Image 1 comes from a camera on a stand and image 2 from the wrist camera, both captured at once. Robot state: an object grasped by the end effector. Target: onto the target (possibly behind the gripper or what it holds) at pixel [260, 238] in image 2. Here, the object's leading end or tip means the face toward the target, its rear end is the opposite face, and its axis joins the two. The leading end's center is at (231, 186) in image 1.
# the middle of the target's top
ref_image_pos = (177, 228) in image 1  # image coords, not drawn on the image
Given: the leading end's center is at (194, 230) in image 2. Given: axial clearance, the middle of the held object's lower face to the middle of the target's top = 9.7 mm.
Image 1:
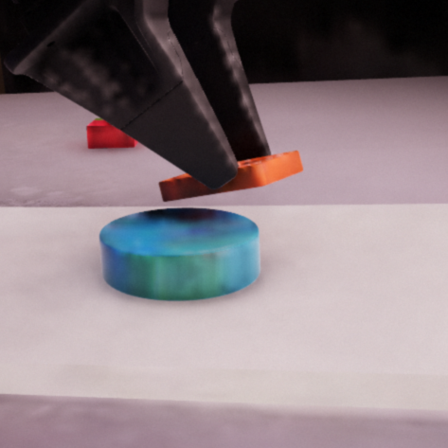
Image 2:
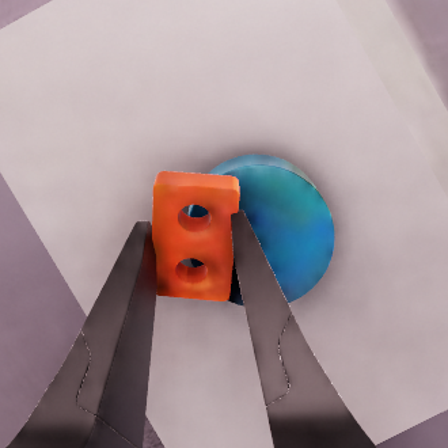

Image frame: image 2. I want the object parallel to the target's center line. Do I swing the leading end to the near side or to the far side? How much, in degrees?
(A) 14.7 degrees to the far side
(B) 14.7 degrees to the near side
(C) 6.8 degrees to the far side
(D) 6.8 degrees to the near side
A
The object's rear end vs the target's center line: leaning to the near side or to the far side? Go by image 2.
far side
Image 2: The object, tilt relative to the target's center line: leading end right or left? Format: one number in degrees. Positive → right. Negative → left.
2.5
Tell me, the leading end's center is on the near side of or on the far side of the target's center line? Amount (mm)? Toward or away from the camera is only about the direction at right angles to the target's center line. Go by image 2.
near side, 8.9 mm
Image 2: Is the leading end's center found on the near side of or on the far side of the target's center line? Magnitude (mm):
near side, 8.9 mm
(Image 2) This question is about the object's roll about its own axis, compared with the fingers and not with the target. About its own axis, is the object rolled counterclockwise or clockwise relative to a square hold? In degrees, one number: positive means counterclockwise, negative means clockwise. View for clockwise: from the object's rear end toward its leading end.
-12.7
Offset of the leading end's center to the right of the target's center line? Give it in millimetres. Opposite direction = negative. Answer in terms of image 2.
-21.9
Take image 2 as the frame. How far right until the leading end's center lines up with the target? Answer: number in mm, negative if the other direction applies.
21.9
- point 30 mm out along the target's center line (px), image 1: (173, 138)
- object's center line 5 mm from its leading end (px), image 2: (193, 241)
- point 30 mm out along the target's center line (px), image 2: (271, 290)
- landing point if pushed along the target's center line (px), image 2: (195, 217)
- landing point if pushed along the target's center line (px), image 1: (232, 214)
